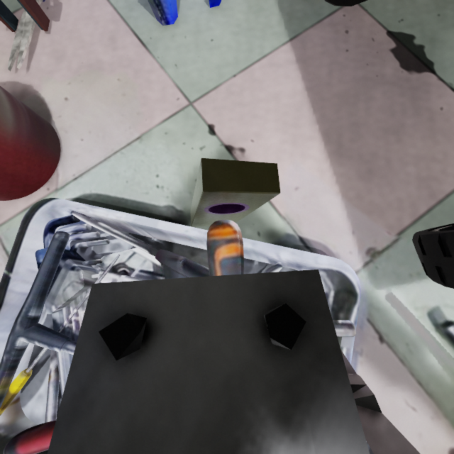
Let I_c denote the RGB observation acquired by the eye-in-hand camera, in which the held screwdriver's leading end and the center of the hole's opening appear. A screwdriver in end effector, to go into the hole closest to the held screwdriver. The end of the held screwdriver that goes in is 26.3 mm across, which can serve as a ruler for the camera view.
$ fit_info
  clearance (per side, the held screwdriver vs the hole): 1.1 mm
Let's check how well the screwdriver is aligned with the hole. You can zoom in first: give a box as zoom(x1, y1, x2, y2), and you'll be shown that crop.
zoom(150, 180, 270, 300)
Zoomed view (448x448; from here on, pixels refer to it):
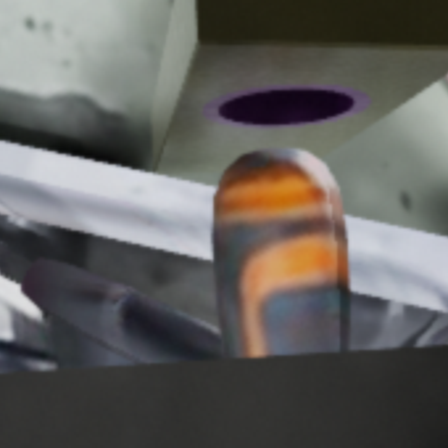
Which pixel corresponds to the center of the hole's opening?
(286, 108)
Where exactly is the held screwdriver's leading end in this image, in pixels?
(273, 148)
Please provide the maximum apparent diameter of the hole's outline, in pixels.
138 px
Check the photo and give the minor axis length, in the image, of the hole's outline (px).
35 px
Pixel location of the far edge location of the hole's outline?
(286, 124)
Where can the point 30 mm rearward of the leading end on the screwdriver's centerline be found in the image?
(283, 294)
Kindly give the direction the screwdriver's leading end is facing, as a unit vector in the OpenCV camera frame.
[-0.06, -1.00, 0.04]
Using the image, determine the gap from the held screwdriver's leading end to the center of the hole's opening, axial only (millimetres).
8.3 mm
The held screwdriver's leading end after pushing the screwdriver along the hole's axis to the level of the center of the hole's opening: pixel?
(271, 109)
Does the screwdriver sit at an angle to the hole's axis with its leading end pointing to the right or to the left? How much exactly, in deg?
0 degrees
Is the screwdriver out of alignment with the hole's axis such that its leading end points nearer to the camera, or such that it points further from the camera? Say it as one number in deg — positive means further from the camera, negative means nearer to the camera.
-7
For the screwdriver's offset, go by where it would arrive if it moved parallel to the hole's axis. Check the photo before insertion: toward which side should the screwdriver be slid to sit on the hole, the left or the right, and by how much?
The right, 3.1 mm
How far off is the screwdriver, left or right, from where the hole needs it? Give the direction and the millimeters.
3.1 mm left
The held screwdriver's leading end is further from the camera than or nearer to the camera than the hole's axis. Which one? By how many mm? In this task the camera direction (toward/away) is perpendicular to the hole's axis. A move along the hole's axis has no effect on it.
0.0 mm
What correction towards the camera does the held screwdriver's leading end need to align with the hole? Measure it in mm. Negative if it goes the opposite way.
0.0
